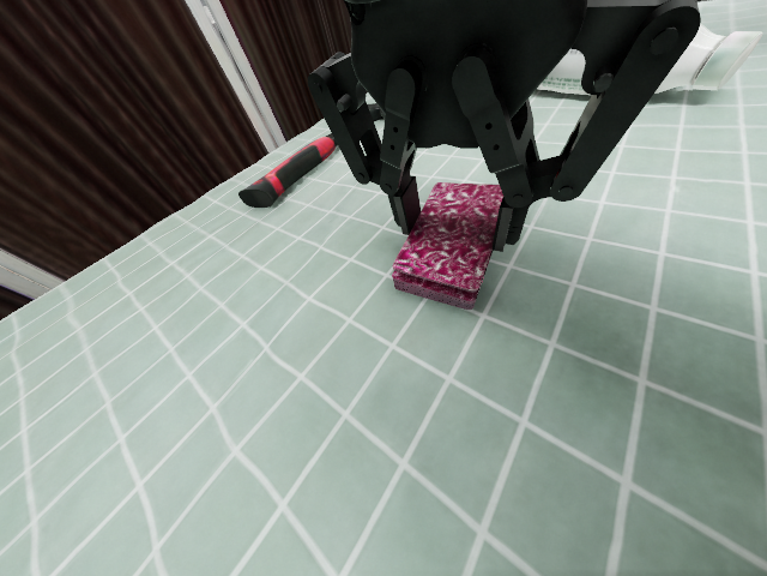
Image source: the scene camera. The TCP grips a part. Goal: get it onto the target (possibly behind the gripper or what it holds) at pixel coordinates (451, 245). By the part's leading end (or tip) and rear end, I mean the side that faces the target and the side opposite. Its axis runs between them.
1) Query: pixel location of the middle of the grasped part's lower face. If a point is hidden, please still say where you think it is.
[453, 231]

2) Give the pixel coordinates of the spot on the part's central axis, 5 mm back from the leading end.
[452, 226]

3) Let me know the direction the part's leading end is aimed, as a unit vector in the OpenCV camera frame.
[0.28, 0.47, 0.84]

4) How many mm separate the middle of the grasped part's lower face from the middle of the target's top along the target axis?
11.2 mm

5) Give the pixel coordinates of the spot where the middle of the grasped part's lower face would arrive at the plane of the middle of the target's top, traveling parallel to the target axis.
[452, 242]

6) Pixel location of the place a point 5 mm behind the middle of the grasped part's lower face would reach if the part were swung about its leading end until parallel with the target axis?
[453, 225]

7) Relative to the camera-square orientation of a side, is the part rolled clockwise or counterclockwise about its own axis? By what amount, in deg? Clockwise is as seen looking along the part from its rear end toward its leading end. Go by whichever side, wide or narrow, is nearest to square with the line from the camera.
clockwise, 20°

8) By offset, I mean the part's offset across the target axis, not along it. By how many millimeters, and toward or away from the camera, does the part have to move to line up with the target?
2.6 mm toward the camera.

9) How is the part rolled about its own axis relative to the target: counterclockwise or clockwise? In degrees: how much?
0°

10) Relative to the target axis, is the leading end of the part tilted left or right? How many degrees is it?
right, 3°

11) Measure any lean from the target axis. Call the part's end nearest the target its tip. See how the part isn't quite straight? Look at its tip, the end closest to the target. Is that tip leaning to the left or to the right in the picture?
Right

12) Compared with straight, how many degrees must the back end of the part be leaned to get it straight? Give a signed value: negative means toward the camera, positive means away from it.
+9°

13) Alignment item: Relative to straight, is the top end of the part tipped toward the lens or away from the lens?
The top end is tipped 9° toward the lens.
